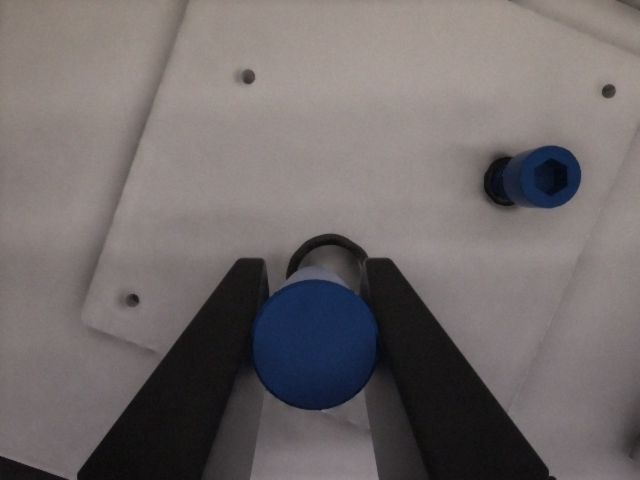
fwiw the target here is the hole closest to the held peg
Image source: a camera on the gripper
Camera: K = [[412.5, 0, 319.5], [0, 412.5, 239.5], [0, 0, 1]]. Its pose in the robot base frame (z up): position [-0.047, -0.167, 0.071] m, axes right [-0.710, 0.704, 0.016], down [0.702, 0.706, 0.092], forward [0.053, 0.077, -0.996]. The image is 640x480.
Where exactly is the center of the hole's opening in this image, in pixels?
(330, 278)
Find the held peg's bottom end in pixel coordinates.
(314, 299)
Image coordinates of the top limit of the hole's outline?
(330, 244)
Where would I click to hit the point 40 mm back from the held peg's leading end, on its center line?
(314, 330)
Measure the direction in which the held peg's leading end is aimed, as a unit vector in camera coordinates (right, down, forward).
[-0.02, 0.03, 1.00]
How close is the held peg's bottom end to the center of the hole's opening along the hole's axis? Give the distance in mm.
Hard to tell when looking along the axis: about 1 to 12 mm. A side view would settle it.
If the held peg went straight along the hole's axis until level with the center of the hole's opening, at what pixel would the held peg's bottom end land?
(314, 295)
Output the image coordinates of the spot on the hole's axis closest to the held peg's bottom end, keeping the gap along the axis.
(330, 282)
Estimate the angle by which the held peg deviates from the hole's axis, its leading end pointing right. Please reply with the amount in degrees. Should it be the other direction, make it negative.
0
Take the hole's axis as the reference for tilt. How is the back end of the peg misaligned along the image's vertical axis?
Tilted up
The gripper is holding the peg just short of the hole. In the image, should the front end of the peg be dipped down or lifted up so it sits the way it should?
up
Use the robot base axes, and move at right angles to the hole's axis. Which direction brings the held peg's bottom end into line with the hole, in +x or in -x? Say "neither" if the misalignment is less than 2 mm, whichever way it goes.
-x
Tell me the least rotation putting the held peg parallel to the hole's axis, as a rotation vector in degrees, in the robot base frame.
[-5, 5, 0]
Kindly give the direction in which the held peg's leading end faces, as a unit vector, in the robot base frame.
[0.09, 0.09, -0.99]
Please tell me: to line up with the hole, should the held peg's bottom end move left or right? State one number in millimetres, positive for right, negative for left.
4
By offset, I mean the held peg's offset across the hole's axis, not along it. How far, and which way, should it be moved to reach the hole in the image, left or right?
4 mm right
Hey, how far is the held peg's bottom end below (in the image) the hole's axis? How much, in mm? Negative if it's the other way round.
4
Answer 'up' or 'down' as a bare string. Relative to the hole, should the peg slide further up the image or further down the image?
up
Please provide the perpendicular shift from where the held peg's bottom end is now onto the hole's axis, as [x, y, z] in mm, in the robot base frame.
[-5.8, -0.1, 0.0]
